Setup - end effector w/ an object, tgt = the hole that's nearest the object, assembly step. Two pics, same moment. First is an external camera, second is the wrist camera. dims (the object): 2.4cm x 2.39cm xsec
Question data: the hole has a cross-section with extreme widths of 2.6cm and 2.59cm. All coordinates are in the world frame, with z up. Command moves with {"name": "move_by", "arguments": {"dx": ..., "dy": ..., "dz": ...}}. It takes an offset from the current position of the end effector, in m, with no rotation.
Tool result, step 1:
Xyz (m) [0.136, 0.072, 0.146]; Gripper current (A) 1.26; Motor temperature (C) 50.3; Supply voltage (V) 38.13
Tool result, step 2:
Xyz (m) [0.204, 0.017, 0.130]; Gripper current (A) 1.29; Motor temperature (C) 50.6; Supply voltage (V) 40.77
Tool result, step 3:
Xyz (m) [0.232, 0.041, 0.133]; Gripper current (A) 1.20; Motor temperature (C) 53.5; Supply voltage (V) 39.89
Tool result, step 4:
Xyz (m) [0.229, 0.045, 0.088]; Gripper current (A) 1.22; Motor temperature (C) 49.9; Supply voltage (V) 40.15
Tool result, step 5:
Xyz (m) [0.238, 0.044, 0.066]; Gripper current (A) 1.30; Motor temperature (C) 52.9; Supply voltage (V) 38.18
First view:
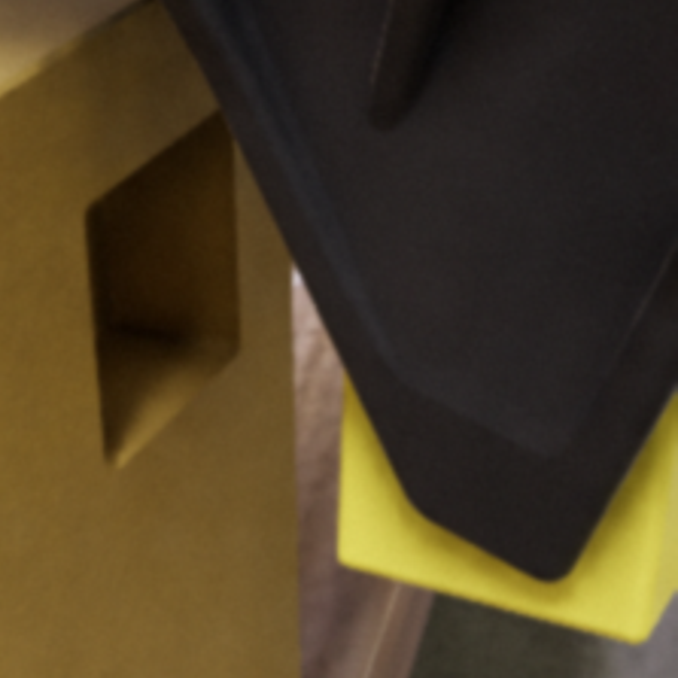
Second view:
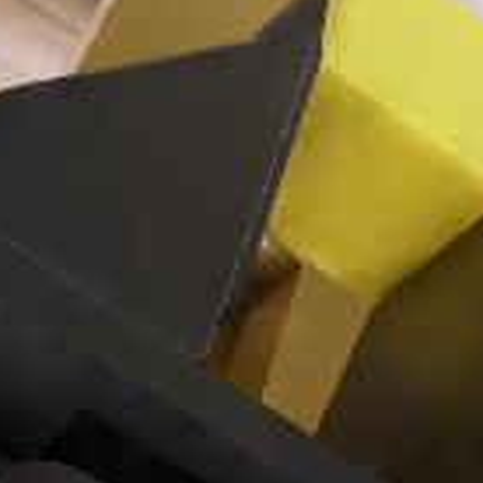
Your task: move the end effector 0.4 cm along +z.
{"name": "move_by", "arguments": {"dx": 0.000, "dy": 0.000, "dz": 0.004}}
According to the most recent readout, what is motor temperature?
52.9 C
